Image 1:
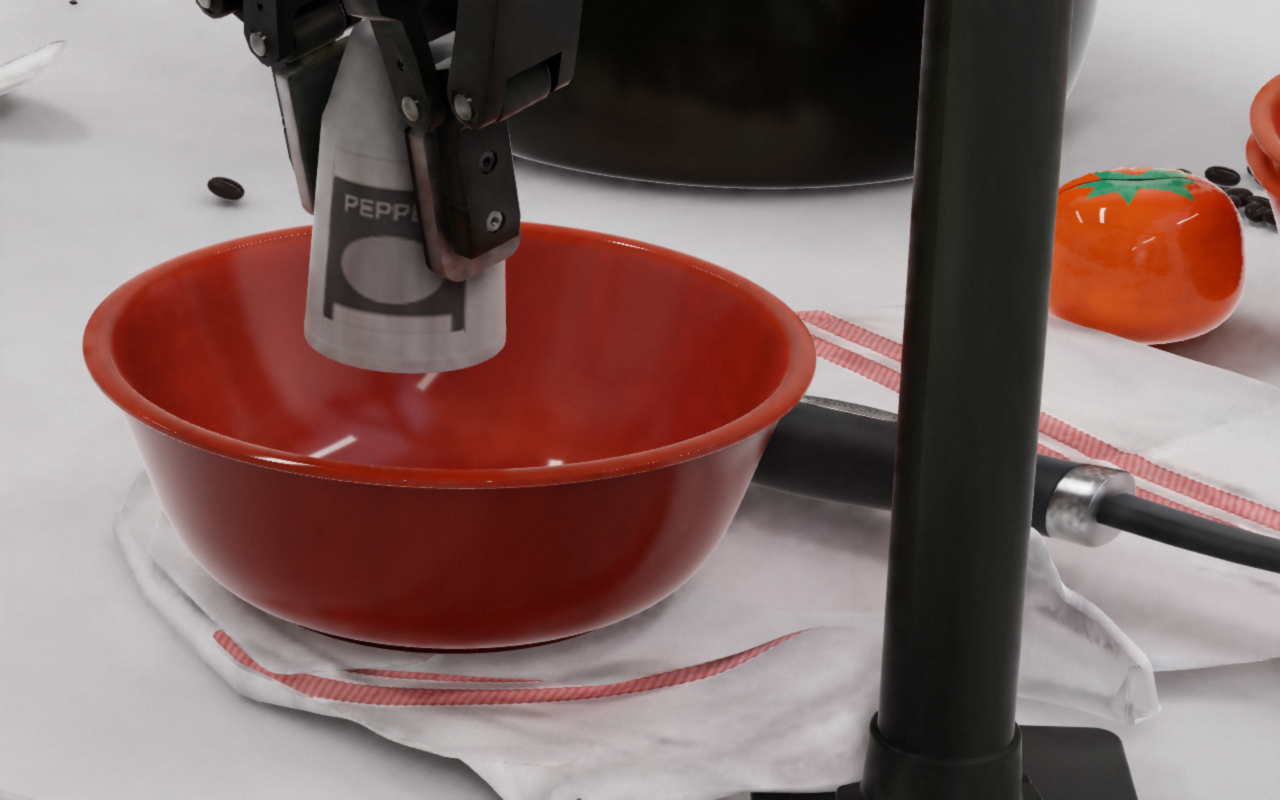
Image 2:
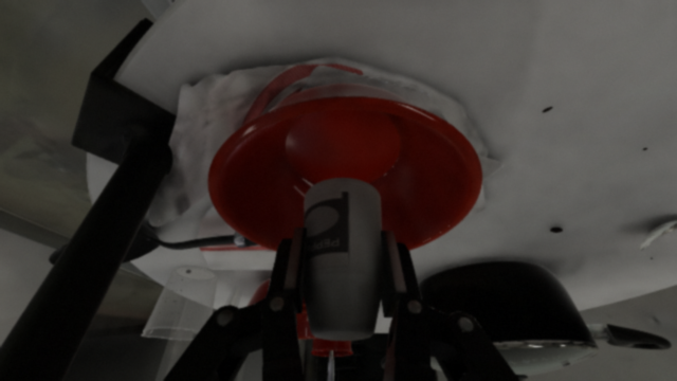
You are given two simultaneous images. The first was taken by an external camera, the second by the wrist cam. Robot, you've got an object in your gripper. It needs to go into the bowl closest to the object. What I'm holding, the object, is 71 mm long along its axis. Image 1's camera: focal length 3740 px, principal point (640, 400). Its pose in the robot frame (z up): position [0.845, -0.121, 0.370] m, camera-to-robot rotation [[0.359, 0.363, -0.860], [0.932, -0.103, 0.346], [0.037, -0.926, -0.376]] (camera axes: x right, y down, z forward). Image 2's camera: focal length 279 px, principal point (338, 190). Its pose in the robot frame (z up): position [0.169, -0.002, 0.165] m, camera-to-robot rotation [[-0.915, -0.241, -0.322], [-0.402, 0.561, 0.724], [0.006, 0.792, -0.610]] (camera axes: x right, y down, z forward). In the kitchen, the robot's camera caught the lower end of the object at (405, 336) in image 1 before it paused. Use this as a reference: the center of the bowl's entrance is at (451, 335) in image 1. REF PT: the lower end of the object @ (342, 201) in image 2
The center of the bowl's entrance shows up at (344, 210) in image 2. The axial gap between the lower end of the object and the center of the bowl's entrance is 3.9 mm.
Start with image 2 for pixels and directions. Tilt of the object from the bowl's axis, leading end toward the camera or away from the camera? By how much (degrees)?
toward, 1°
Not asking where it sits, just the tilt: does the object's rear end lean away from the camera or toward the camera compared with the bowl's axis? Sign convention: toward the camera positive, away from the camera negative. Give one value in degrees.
-1
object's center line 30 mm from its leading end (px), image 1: (409, 208)
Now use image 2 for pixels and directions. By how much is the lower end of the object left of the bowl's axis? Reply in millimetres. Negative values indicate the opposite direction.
+1.1
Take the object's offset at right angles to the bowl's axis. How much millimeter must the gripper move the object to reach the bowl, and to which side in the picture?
1.1 mm to the right
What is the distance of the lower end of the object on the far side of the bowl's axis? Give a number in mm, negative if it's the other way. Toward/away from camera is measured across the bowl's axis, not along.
-15.4
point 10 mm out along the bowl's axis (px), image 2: (344, 223)
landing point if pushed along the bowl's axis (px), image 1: (404, 353)
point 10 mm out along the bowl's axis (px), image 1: (452, 293)
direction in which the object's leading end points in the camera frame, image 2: [0.01, -0.80, 0.60]
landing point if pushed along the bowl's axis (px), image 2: (342, 196)
